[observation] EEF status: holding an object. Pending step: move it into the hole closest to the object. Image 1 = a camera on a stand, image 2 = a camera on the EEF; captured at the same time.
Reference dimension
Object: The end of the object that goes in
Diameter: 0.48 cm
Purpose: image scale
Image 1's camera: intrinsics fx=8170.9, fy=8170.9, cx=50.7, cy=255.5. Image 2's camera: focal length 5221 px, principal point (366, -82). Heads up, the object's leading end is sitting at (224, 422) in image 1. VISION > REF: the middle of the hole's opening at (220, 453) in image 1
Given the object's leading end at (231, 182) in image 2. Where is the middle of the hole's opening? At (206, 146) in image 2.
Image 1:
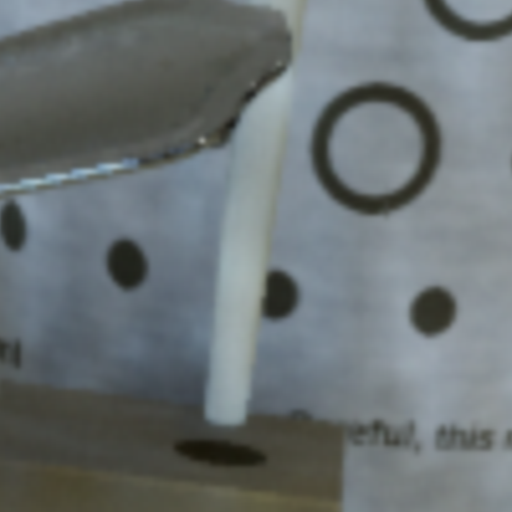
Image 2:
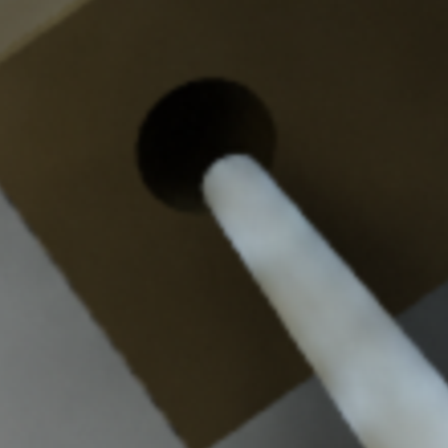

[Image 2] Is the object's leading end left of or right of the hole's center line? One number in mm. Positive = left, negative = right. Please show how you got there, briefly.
Leading end at (231, 182), hole at (206, 146)
Gap along the axis ≈ 2.2 mm
Pushed straight in, it lands at (221, 168)
Its miss has a component of 15.2 px right
Scale that way ≈ 18.85 px/mm
Offset = 15.2 / 18.85 = 0.8 mm
Answer: -0.8
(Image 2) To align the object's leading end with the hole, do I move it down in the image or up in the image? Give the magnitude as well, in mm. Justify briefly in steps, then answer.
Leading end at (231, 182), hole at (206, 146)
Gap along the axis ≈ 2.2 mm
Pushed straight in, it lands at (221, 168)
Its miss has a component of 23.3 px down in the image
Scale that way ≈ 18.15 px/mm
Offset = 23.3 / 18.15 = 1.3 mm
Answer: Up, 1.3 mm
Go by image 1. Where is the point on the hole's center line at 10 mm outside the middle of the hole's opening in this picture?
(236, 331)
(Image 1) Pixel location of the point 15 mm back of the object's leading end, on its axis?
(246, 239)
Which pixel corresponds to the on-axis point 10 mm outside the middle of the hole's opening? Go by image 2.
(254, 213)
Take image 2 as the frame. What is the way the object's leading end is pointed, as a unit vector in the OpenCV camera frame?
[-0.28, -0.29, 0.92]
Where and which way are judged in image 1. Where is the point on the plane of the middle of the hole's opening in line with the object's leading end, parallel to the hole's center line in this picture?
(220, 448)
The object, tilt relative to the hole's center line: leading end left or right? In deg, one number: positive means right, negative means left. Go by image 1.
0
